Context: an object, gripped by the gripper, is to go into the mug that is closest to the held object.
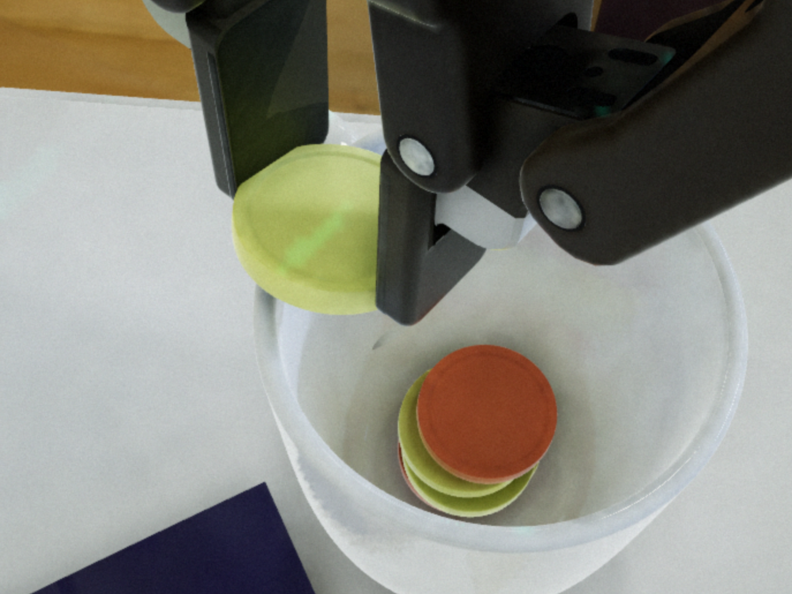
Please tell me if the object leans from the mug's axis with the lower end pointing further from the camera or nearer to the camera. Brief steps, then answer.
If it were straight, the object would be seen about 31° from end-on
It's seen about 43° from end-on
Its top leans 43 - 31 = 12° further from the camera, so its lower end points nearer to the camera
=> Nearer

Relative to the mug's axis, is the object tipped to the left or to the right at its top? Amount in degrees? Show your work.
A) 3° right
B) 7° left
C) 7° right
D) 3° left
Lower end at (334, 236)
10 mm back along its center line: (340, 193)
If it were straight, that would be at (331, 203)
The difference has a component of 8.4 px to the right
At about 6.48 px/mm, that's 8.4 / 6.48 = 1.3 mm
Its top leans asin(1.3 / 10) = 7° that way, so its lower end points to the left
=> C

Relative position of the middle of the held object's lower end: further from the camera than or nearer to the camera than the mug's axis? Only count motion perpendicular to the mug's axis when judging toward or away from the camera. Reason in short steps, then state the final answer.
Lower end at (334, 236), mug at (502, 298)
Gap along the axis ≈ 5.5 mm
Pushed straight in, it lands at (336, 253)
Its miss has a component of 36.3 px further from the camera
Scale that way ≈ 5.24 px/mm
Offset = 36.3 / 5.24 = 6.9 mm
=> Further

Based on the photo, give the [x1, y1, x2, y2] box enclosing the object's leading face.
[232, 167, 433, 316]

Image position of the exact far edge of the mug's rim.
(502, 116)

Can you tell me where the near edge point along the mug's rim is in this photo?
(501, 530)

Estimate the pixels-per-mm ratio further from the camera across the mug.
5.4
